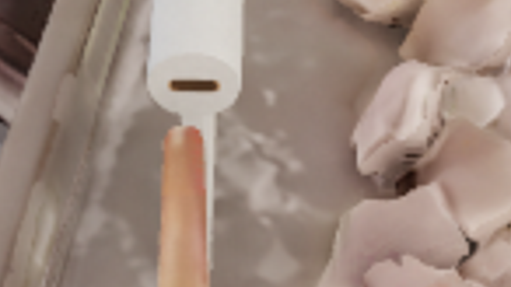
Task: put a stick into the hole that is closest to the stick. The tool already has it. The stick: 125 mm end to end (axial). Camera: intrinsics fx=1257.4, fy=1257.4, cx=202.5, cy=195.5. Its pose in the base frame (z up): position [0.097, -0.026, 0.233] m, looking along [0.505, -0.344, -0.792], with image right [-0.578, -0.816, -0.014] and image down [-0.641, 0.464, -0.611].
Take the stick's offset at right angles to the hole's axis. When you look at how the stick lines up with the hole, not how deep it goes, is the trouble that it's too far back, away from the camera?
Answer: Yes
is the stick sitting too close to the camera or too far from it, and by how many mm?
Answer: too far from the camera, 4 mm
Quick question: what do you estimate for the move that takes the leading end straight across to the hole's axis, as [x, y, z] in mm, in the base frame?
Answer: [-0.9, -1.2, 3.5]
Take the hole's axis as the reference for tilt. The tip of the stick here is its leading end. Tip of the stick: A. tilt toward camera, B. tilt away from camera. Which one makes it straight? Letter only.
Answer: A
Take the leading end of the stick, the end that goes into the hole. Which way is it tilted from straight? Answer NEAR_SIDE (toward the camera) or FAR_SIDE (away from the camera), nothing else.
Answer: FAR_SIDE
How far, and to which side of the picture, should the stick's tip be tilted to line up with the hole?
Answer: 2° to the right
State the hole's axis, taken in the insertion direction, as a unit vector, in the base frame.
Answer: [0.80, -0.60, 0.00]
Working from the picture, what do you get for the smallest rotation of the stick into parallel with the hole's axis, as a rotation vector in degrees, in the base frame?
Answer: [-5, -7, -2]
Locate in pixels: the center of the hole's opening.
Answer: (194, 85)
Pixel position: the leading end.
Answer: (184, 130)
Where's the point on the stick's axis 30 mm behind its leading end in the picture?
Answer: (183, 253)
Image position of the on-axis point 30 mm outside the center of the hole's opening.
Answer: (187, 221)
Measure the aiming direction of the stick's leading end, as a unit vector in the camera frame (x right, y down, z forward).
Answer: [-0.01, -0.69, 0.72]
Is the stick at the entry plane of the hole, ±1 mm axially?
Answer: No
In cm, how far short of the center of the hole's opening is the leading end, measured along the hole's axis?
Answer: 0.7 cm
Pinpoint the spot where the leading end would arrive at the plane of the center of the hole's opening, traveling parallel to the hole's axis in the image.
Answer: (185, 98)
